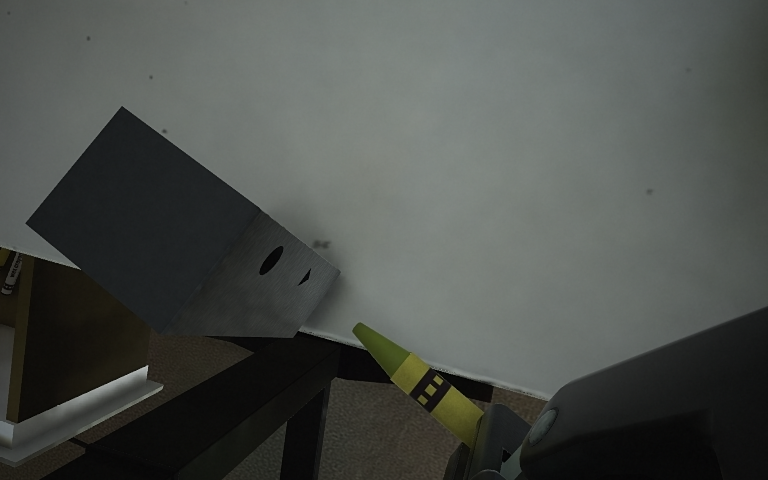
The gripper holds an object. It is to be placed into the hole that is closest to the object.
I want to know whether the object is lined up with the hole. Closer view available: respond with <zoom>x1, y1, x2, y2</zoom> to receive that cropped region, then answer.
<zoom>200, 170, 460, 430</zoom>
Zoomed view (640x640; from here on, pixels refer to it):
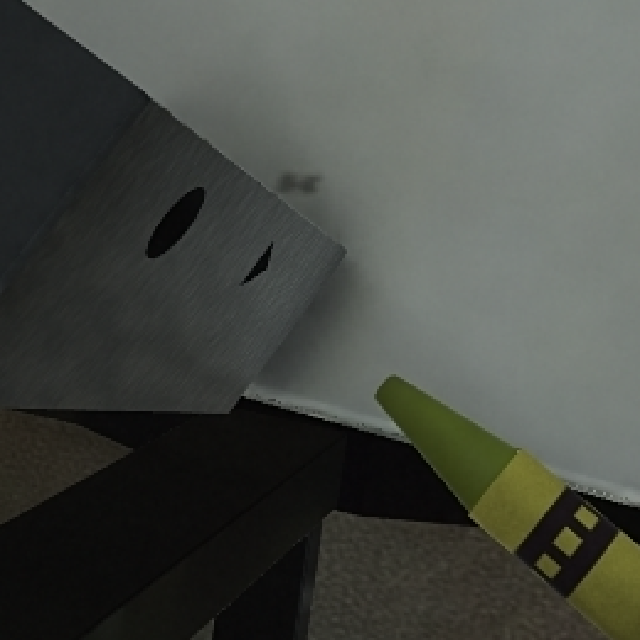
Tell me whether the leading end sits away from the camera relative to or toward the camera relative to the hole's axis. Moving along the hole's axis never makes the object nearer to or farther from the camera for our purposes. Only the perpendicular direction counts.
Away
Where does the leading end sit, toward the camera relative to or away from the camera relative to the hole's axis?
Away
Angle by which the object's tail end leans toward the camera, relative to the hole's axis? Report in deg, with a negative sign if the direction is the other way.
1
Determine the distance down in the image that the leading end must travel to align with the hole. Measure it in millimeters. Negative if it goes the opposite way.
0
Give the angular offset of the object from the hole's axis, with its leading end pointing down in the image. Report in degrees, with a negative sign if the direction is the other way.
-3
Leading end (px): x=383, y=384
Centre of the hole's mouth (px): x=176, y=223
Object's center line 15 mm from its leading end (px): x=507, y=491
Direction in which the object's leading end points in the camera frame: [-0.76, -0.61, 0.20]
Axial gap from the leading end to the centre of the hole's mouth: 22 mm
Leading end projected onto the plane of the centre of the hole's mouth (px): x=197, y=244
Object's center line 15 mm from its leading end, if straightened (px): x=513, y=484
